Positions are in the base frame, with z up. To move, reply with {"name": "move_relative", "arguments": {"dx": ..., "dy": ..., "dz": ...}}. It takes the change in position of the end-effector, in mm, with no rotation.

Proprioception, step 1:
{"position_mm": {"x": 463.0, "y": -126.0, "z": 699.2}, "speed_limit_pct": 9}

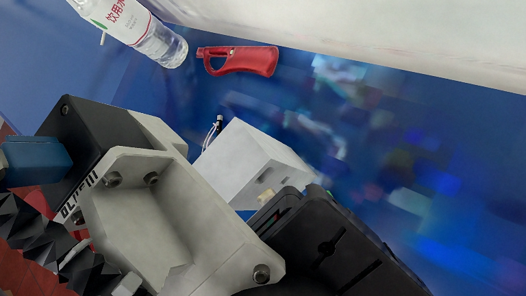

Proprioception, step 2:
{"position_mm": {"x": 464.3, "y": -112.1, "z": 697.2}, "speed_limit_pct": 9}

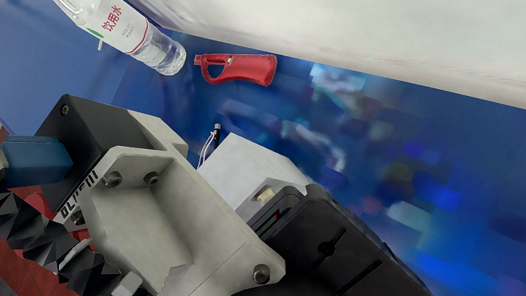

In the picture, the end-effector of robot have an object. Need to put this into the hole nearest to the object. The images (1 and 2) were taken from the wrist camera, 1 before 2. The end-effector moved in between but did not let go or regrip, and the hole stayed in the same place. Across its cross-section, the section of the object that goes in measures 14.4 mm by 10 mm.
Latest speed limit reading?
9%

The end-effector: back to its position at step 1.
{"name": "move_relative", "arguments": {"dx": -1.3, "dy": -13.9, "dz": 2.0}}
